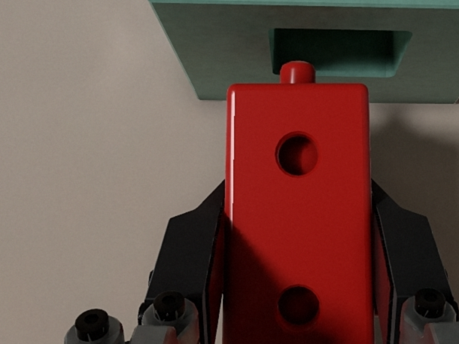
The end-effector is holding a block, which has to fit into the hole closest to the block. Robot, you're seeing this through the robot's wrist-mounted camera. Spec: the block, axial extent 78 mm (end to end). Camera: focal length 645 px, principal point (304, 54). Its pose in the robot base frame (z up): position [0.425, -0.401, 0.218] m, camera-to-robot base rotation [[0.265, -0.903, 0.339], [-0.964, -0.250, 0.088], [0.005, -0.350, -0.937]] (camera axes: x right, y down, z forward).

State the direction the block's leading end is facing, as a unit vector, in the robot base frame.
[0.95, 0.27, 0.15]

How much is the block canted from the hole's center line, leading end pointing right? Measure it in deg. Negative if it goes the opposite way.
-1

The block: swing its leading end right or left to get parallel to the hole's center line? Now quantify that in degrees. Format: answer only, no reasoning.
1 degree right

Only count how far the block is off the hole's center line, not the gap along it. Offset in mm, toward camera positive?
3.4 mm

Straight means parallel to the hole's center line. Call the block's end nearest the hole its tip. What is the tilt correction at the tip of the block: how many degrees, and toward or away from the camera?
9° away from the camera

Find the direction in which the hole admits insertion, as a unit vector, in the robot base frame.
[0.97, 0.25, 0.00]

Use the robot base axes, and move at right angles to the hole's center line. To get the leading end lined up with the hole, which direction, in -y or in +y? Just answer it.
-y

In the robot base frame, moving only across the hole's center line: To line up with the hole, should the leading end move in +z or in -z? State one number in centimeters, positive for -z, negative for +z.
0.32
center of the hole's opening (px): (336, 55)
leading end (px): (297, 62)
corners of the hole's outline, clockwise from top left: (267, 27), (414, 30), (393, 77), (272, 75)
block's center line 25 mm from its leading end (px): (298, 155)
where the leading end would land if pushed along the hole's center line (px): (298, 50)
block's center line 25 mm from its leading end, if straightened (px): (295, 153)
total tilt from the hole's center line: 9 degrees
